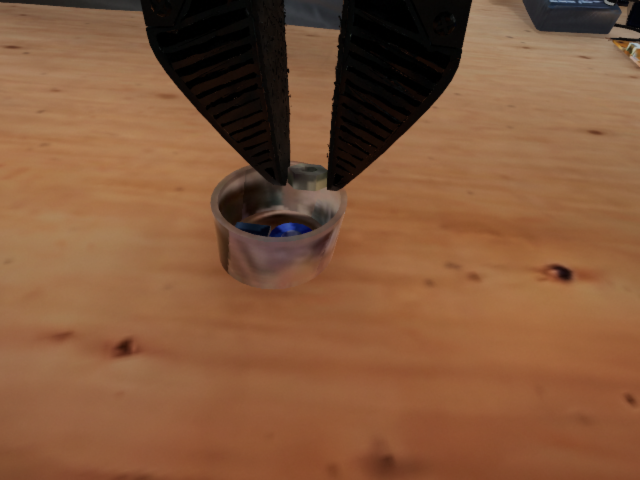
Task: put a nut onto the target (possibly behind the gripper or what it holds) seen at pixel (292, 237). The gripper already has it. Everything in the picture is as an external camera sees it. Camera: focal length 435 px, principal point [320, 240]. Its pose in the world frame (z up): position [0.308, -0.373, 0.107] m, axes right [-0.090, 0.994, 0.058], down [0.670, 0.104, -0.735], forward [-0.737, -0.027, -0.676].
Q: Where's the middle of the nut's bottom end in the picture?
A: [307, 184]
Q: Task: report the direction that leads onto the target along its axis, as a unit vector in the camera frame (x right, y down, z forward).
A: [-0.06, 0.74, 0.68]
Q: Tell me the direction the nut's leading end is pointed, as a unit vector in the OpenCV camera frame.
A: [-0.06, 0.89, 0.44]
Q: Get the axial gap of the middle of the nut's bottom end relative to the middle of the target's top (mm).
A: 19 mm
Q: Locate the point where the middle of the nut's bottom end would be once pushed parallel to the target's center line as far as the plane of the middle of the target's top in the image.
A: [305, 229]
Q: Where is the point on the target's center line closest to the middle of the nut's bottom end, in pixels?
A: [293, 192]
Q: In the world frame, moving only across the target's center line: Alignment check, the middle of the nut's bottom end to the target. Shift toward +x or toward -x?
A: +x
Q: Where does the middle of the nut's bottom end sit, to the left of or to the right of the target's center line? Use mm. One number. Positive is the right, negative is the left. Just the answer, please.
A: 4
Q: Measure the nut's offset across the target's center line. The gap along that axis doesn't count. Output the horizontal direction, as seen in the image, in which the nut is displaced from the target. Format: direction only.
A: right
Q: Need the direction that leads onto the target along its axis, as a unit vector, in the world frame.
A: [0.00, 0.00, -1.00]
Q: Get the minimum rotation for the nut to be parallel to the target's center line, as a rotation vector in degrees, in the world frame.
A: [-1, 16, 0]
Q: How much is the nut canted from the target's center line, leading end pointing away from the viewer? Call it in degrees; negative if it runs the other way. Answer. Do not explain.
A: -16
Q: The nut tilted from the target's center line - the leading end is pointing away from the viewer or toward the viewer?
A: toward
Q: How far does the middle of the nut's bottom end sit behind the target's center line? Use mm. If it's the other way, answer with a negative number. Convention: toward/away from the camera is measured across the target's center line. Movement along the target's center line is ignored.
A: 5
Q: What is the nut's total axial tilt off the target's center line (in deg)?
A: 16°
